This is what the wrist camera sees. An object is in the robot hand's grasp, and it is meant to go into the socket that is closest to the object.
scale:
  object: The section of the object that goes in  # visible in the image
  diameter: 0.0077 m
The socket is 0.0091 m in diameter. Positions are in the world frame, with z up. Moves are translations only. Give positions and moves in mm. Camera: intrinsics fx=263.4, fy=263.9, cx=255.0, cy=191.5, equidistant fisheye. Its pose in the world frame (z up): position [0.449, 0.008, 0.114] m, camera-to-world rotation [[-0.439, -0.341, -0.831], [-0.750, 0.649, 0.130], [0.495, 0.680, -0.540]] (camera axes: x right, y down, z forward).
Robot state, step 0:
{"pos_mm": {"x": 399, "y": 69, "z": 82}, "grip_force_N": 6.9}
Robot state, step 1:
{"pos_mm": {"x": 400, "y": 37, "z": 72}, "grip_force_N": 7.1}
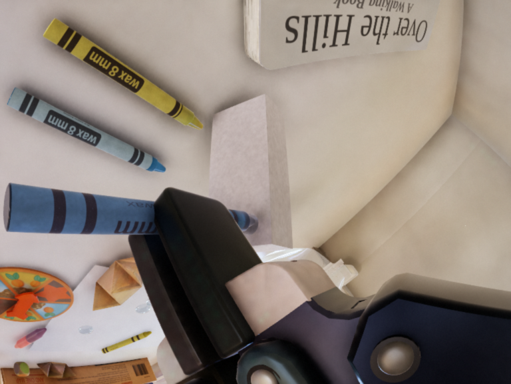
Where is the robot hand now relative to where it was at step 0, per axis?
{"x": 1, "y": -32, "z": -10}
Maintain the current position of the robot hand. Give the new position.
{"x": 400, "y": 37, "z": 72}
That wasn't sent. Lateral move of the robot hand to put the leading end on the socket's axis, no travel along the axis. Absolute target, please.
{"x": 400, "y": 39, "z": 72}
